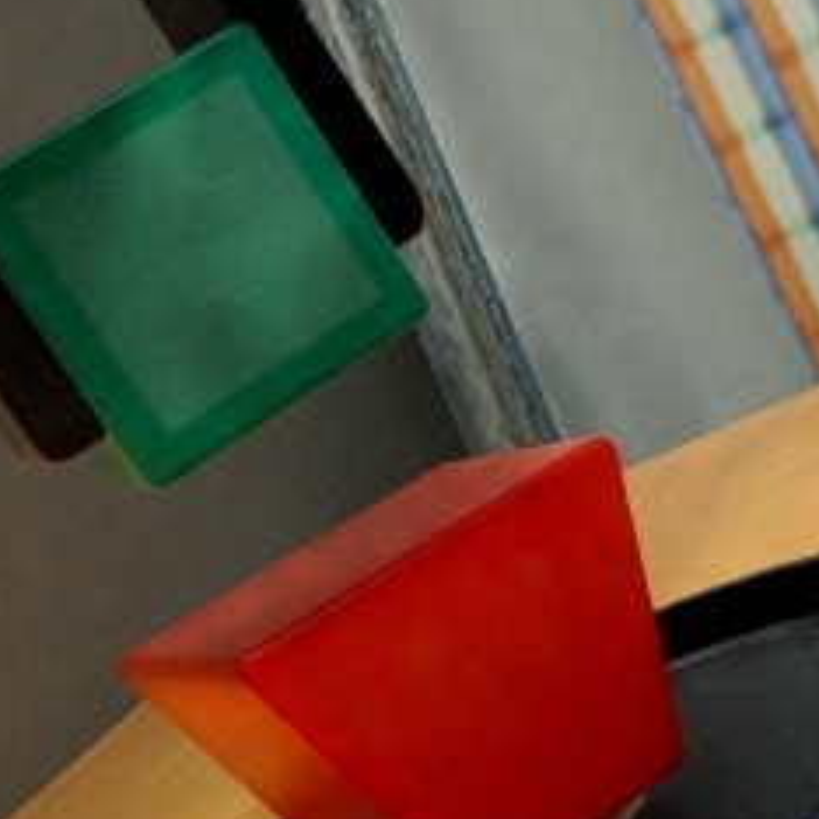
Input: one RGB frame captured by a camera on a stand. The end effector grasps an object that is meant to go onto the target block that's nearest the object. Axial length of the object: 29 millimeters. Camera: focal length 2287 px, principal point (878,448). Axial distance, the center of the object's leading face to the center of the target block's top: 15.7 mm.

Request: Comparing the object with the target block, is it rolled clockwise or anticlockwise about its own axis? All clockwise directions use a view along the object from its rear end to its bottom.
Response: Clockwise

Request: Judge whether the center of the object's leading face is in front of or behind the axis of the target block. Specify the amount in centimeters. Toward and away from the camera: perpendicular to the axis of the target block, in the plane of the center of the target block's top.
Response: Can't tell exactly from this view: somewhere between 1.10 cm in front and 0.10 cm in front. A closer look or another angle would help.

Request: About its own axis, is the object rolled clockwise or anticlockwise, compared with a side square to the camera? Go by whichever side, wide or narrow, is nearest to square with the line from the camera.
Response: Anticlockwise

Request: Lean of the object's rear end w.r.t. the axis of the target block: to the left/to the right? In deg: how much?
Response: Left, 5°

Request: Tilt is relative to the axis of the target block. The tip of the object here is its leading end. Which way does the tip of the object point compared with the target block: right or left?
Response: Right
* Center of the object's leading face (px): (270,402)
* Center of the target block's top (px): (353,548)
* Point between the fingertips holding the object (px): (234,345)
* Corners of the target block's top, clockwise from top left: (108,661), (446,459), (612,428), (234,662)
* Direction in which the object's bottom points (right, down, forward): [0.50, 0.83, 0.25]
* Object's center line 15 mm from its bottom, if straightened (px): (186,254)
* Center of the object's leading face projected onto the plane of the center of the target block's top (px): (355,553)
